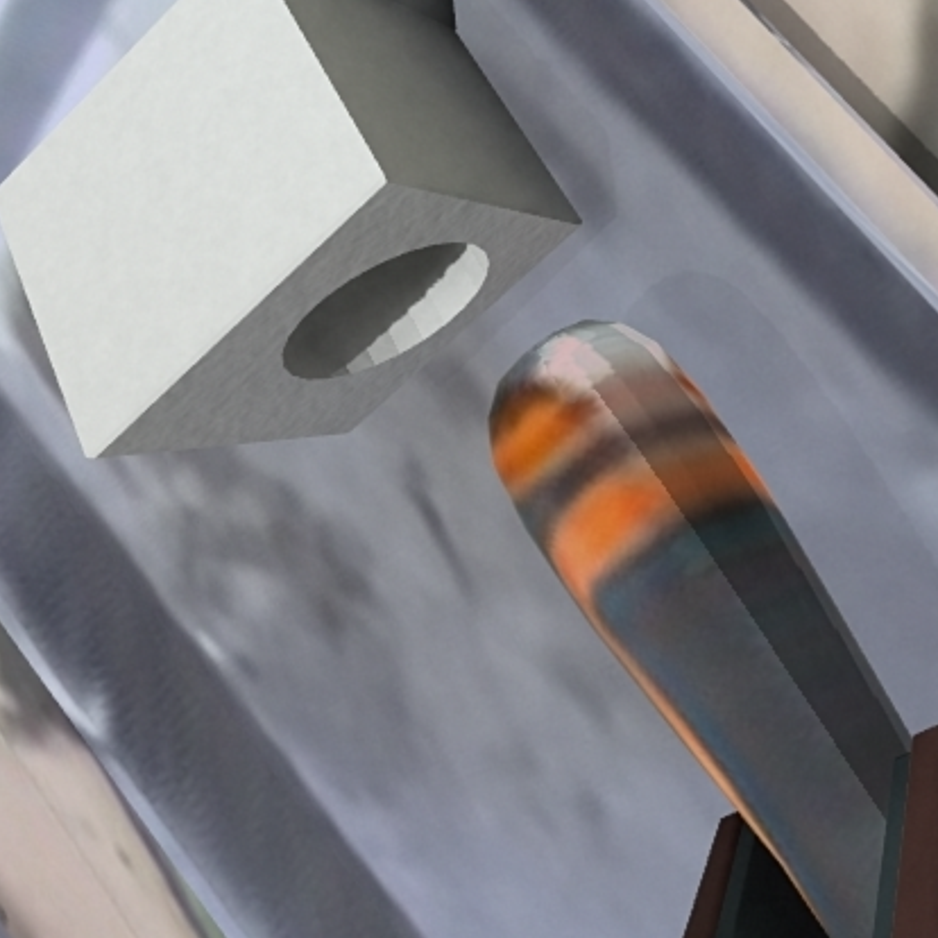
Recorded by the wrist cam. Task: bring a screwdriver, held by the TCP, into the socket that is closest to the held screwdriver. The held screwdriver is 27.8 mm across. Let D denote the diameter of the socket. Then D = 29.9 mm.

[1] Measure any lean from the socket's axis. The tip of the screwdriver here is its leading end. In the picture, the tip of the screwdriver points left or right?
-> left
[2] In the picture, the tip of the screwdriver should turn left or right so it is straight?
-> right
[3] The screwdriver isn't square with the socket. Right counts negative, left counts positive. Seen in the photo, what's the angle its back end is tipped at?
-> -4°
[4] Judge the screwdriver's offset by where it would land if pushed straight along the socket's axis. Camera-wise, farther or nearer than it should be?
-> Nearer
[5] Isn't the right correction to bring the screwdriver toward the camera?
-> No
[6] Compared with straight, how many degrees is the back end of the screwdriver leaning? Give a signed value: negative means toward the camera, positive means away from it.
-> +14°
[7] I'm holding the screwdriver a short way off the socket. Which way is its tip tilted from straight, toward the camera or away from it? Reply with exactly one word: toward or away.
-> toward
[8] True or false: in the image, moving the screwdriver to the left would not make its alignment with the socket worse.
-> True
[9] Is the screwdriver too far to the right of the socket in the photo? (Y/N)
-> Y
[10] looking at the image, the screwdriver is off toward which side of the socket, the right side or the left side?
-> the right side
